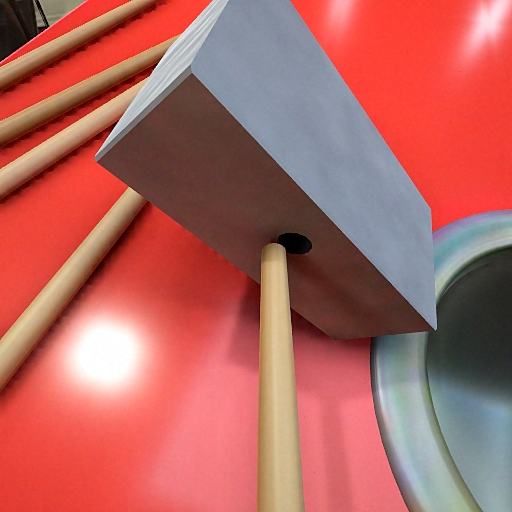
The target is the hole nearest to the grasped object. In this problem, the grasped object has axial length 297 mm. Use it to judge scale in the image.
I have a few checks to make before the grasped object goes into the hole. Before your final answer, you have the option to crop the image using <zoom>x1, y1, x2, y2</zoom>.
<zoom>110, 210, 350, 450</zoom>
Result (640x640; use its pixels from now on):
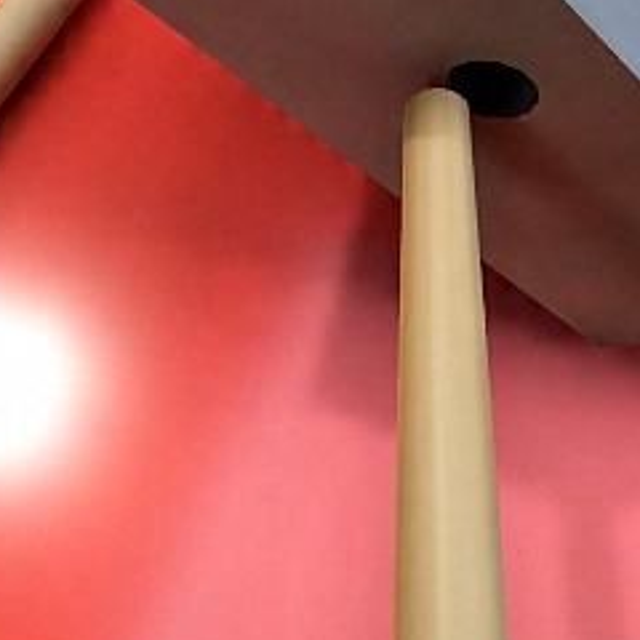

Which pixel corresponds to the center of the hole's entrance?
(490, 90)

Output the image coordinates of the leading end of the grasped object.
(436, 102)

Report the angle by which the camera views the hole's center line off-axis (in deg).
54 degrees

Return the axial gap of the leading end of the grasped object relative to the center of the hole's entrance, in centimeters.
0.2 cm

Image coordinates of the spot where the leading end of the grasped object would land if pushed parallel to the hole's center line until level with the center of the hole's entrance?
(442, 79)

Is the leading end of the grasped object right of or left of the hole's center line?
Left

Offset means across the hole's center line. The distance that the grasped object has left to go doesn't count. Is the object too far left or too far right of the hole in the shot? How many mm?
Left, 3 mm

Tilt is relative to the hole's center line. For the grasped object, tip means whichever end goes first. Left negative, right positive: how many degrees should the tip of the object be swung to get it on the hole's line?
12°

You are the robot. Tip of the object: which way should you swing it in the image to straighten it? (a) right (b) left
a

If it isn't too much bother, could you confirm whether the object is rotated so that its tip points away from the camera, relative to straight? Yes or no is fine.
Yes

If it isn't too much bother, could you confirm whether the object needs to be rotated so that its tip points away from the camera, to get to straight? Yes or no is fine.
No
